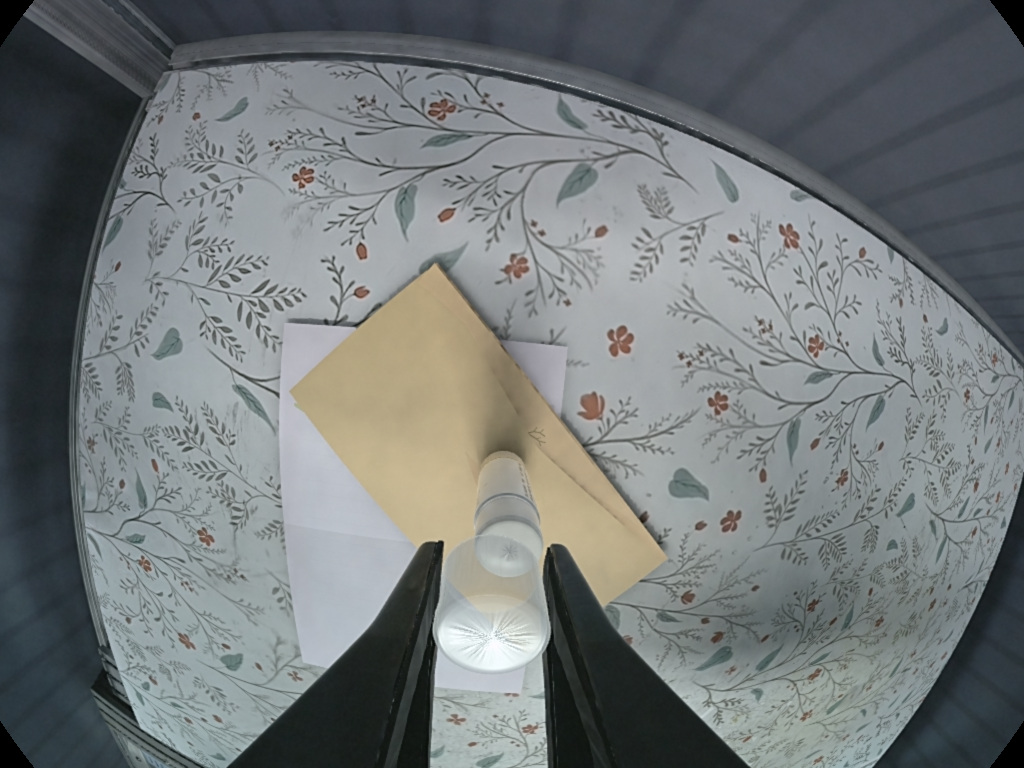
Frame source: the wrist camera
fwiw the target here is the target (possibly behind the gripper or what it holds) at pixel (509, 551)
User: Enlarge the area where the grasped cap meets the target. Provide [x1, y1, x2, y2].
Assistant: [390, 450, 630, 690]
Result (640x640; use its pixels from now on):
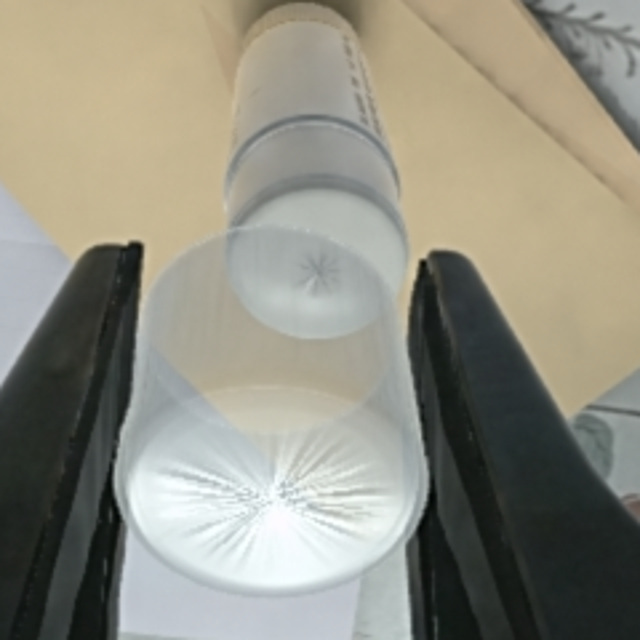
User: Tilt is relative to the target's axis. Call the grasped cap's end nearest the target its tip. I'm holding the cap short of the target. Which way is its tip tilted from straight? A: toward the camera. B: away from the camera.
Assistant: A
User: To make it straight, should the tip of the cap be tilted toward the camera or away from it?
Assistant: The tip should be tilted 2° away from the camera.
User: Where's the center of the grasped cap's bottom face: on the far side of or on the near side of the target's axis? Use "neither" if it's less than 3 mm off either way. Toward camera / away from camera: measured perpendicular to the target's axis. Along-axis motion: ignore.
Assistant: Near side
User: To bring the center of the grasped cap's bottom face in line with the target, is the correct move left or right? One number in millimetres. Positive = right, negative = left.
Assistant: 5.5
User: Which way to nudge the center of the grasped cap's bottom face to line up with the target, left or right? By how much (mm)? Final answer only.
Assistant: Right, 5.5 mm
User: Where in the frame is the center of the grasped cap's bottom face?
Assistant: (270, 336)
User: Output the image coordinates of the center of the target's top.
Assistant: (318, 271)
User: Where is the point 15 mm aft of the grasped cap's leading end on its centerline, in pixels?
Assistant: (271, 426)
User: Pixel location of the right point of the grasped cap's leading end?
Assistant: (402, 329)
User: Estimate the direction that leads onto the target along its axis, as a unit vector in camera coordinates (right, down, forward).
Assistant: [-0.04, -0.08, 1.00]
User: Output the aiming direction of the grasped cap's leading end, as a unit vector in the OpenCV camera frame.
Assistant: [-0.04, -0.12, 0.99]
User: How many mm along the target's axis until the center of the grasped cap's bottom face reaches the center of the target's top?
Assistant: 27.3 mm
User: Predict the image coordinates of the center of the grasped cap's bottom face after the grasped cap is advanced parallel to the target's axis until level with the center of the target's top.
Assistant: (271, 223)
